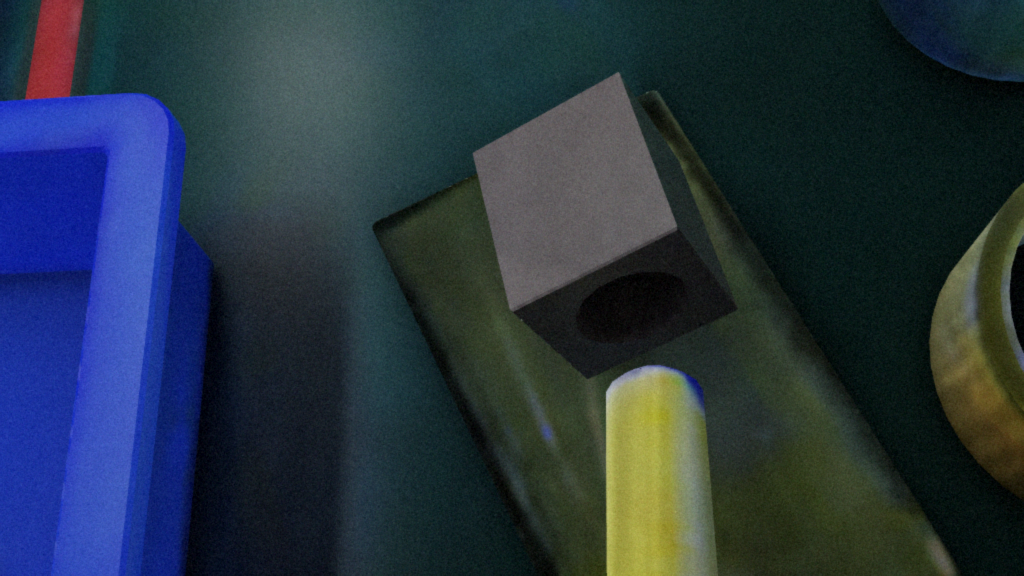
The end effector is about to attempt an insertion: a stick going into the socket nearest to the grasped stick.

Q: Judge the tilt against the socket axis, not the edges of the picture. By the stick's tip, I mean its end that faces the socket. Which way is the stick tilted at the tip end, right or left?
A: Right
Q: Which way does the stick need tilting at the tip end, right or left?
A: Left
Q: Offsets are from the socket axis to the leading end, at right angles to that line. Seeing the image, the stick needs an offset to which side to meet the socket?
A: The right
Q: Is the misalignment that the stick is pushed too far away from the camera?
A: Yes
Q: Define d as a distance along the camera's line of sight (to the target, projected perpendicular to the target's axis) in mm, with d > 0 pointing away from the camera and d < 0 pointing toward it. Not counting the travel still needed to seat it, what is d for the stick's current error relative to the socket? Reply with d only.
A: 4
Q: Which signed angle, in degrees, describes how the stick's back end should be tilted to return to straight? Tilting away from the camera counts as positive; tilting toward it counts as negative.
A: +9°
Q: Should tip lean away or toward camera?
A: toward
